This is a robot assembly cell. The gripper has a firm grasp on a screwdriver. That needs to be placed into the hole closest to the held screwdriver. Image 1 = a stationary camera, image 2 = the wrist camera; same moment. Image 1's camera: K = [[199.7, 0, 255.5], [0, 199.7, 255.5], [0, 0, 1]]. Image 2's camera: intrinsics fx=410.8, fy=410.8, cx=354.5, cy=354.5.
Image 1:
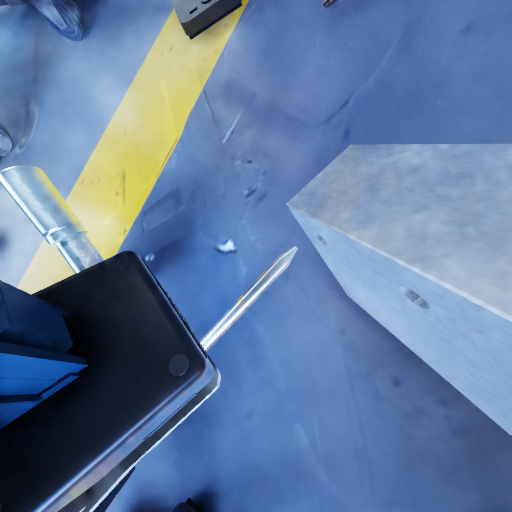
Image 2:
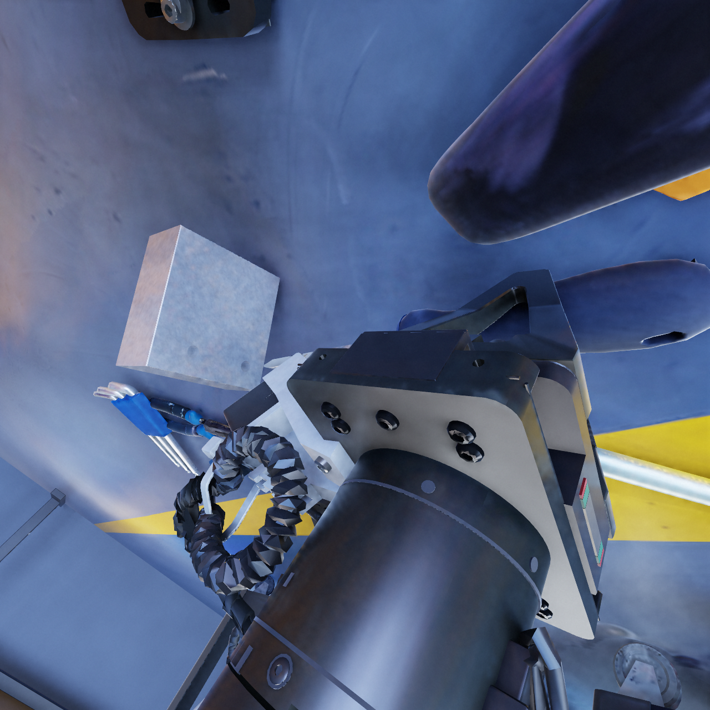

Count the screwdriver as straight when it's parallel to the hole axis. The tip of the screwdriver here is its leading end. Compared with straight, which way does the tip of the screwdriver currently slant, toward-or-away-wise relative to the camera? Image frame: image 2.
Toward the camera

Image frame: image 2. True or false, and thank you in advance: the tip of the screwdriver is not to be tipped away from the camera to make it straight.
False

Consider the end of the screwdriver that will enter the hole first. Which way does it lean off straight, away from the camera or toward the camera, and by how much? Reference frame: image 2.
Toward the camera, 3°

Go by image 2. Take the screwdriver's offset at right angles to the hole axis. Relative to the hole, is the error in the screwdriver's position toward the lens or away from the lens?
Away from the lens

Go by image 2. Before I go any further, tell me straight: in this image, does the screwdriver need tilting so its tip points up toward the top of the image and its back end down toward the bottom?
Yes
